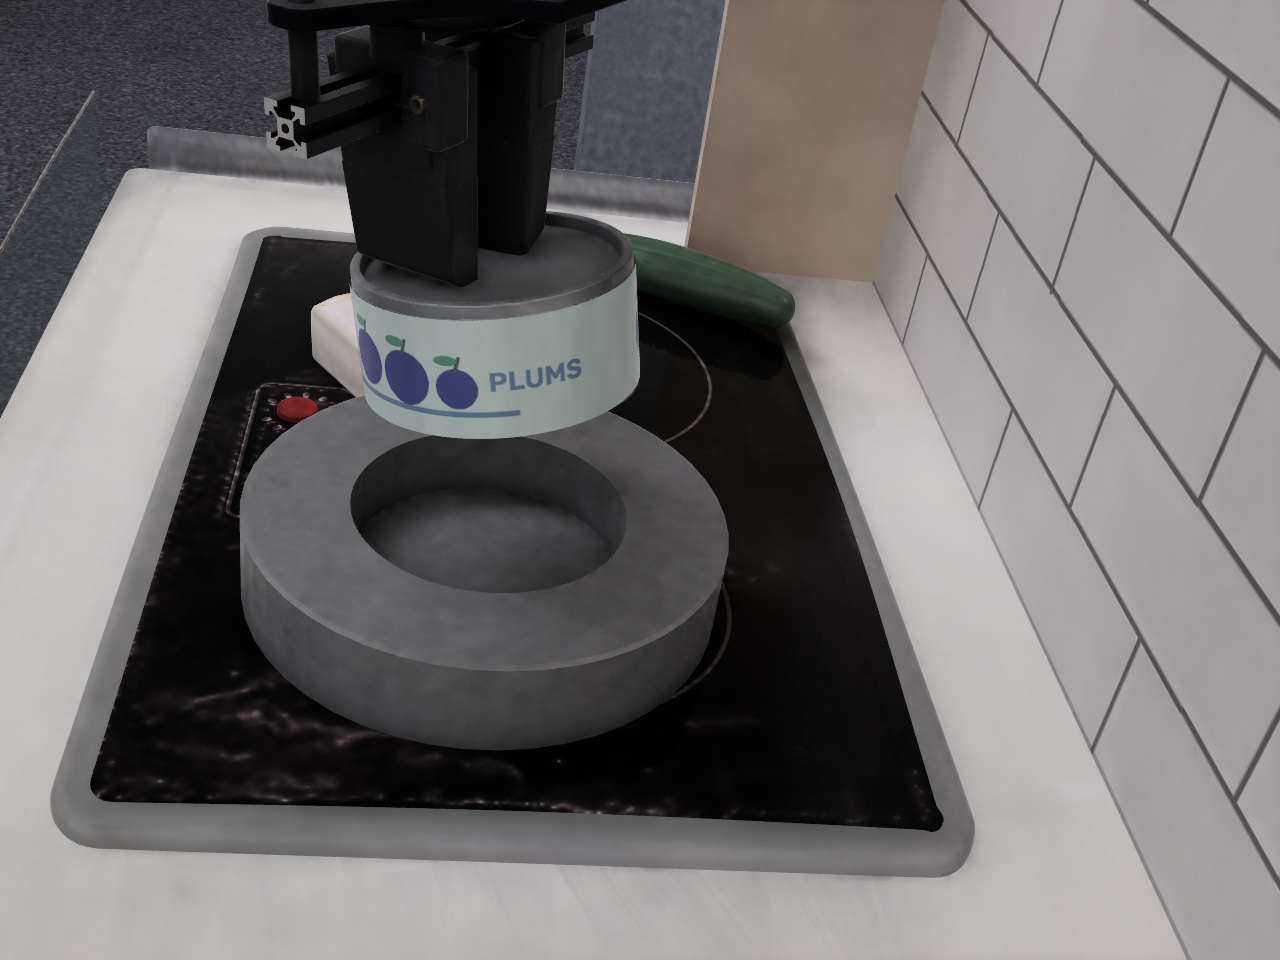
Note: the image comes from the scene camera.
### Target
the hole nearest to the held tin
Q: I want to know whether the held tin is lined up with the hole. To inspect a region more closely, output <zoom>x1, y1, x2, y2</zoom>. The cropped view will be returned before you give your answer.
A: <zoom>160, 200, 690, 730</zoom>
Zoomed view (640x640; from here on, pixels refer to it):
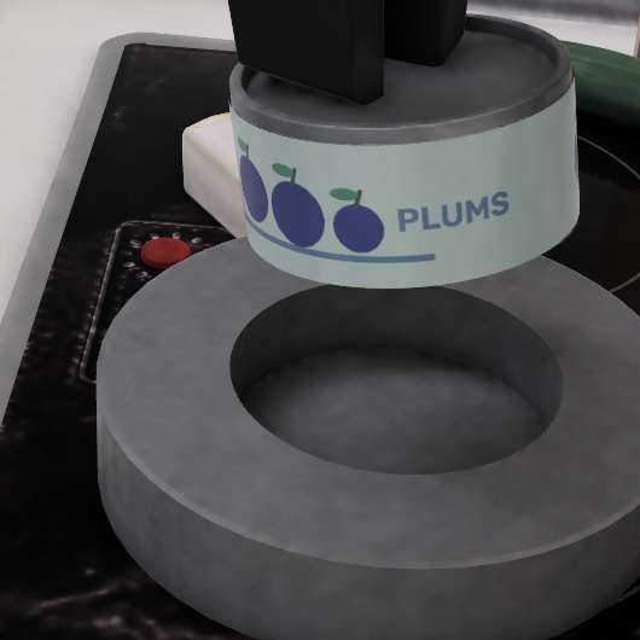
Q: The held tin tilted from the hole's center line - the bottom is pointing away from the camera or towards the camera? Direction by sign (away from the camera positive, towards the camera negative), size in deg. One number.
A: -6
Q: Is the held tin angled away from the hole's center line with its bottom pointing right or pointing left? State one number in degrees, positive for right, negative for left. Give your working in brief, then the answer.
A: Bottom at (414, 213)
30 mm back along its center line: (401, 65)
If it were straight, that would be at (428, 72)
The difference has a component of 27.7 px left
At about 5.47 px/mm, that's 27.7 / 5.47 = 5.1 mm
Its rear end leans asin(5.1 / 30) = 10° that way, so its bottom points right
So: 10
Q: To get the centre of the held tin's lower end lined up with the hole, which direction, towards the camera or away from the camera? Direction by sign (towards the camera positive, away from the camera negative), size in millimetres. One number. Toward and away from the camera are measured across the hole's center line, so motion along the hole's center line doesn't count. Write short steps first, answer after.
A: Bottom at (414, 213), hole at (398, 369)
Gap along the axis ≈ 34.3 mm
Pushed straight in, it lands at (399, 358)
Its miss has a component of 11.1 px away from the camera
Scale that way ≈ 2.84 px/mm
Offset = 11.1 / 2.84 = 3.9 mm
So: 3.9
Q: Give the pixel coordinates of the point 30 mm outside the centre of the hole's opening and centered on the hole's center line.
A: (411, 242)
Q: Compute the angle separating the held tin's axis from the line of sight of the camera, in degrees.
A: 66
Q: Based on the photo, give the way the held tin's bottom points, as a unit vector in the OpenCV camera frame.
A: [0.04, 0.88, 0.48]
